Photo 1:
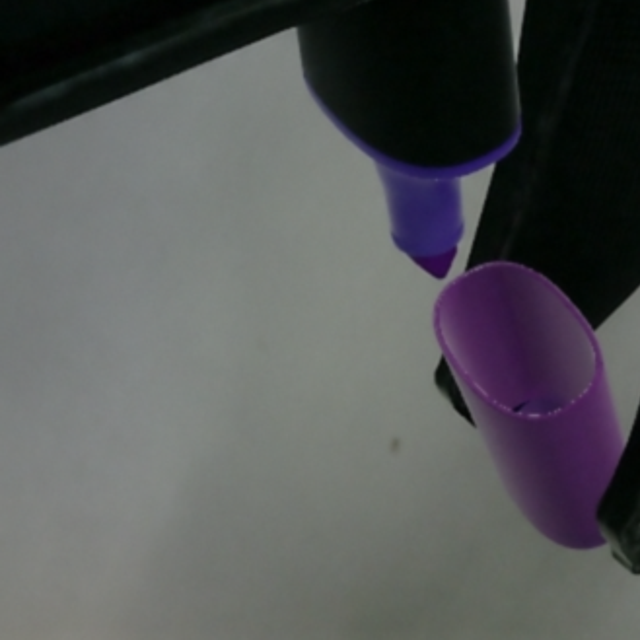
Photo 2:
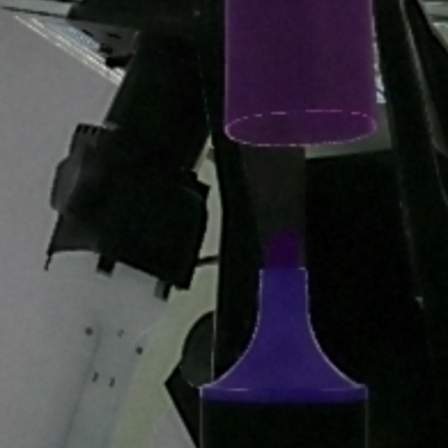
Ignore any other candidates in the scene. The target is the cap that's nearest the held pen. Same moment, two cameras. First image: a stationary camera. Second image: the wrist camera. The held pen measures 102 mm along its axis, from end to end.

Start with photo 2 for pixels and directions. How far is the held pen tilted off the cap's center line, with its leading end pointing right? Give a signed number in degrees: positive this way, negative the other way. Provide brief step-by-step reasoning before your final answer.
Leading end at (284, 228)
30 mm back along its center line: (284, 410)
If it were straight, that would be at (286, 411)
The difference has a component of 2.7 px left
At about 6.2 px/mm, that's 2.7 / 6.2 = 0.4 mm
Its rear end leans asin(0.4 / 30) = 1° that way, so its leading end points right
So: 1
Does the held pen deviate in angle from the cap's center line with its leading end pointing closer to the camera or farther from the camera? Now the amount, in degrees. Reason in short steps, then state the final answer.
If it were straight, the held pen would be seen about 75° from end-on
It's seen about 85° from end-on
Its rear end leans 85 - 75 = 10° farther from the camera, so its leading end points closer to the camera
So: closer, 10 deg
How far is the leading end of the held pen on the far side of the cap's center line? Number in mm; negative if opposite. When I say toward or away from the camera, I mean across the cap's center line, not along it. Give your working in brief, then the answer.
Photo 2: leading end at (284, 228), cap at (301, 129)
Photo 1: leading end at (433, 275), cap at (515, 337)
Let g be the gap along the axis, d the offset away from photo 2's camera, and s the offset to the right in photo 2
s ≈ -3.2 mm
In photo 2 it looks 15.9 mm out along the axis: 0.93 g + 0.37 d = 15.9
In photo 1 it looks -6.2 mm across the axis (right is positive): 0.98 d - 0.18 s = -6.2
Solving: g = 19.8 mm, d = -6.9 mm
So: -6.9
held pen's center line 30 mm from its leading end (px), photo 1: (405, 62)
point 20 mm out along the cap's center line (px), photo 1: (476, 228)
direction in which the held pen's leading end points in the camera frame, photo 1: [0.02, 0.69, 0.72]
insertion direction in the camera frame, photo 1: [0.18, 0.63, 0.76]
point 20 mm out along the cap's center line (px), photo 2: (303, 239)
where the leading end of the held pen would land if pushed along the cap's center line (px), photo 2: (282, 114)
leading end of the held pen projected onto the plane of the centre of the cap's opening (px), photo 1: (475, 381)
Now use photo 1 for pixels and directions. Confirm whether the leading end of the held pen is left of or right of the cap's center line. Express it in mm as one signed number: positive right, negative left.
-6.3
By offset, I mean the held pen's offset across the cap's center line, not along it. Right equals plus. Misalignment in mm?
-6.3 mm
